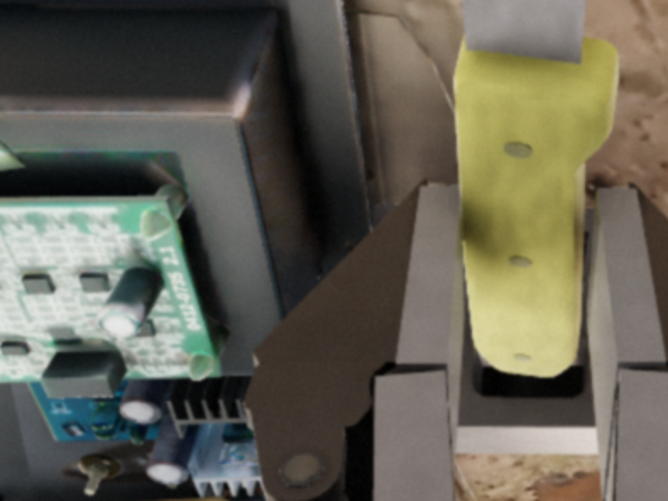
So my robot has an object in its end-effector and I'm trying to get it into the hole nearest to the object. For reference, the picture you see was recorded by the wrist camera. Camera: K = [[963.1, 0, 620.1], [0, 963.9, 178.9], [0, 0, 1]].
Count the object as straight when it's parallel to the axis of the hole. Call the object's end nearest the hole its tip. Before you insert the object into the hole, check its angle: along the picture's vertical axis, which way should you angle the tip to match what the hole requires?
Up

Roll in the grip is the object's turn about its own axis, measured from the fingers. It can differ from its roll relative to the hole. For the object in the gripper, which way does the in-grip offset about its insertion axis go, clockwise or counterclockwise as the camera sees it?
clockwise

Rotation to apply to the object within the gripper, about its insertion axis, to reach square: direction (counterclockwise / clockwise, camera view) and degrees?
counterclockwise, 9°

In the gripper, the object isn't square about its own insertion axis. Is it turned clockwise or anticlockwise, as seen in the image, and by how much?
clockwise, 9°

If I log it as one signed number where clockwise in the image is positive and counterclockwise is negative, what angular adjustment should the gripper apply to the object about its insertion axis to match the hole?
-7°

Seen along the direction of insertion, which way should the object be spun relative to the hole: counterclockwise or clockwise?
It should be spun counterclockwise.
